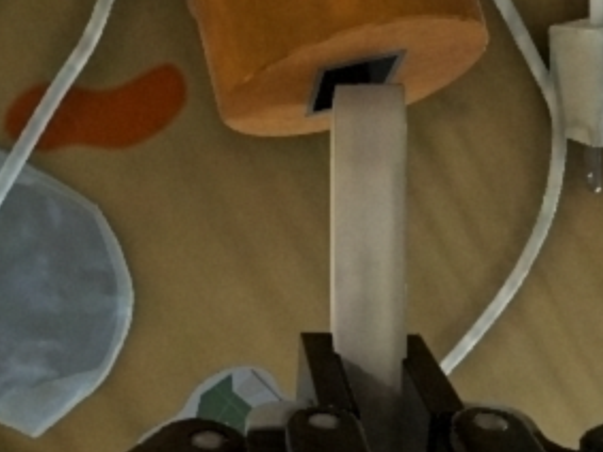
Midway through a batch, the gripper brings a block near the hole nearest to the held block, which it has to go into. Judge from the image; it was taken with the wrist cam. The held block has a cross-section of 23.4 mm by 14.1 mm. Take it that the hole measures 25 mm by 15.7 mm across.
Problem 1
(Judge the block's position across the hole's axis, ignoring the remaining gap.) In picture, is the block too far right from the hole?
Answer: Yes
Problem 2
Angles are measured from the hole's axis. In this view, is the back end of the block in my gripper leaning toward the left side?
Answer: Yes
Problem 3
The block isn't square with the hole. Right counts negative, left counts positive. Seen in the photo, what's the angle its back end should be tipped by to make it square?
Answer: -14.1°
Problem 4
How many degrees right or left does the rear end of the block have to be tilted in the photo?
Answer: 14.1° right.
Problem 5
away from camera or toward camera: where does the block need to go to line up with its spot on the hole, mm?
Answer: away from camera, 4.6 mm
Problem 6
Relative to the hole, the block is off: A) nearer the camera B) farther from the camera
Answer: A
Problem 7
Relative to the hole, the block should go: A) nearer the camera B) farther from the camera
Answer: B
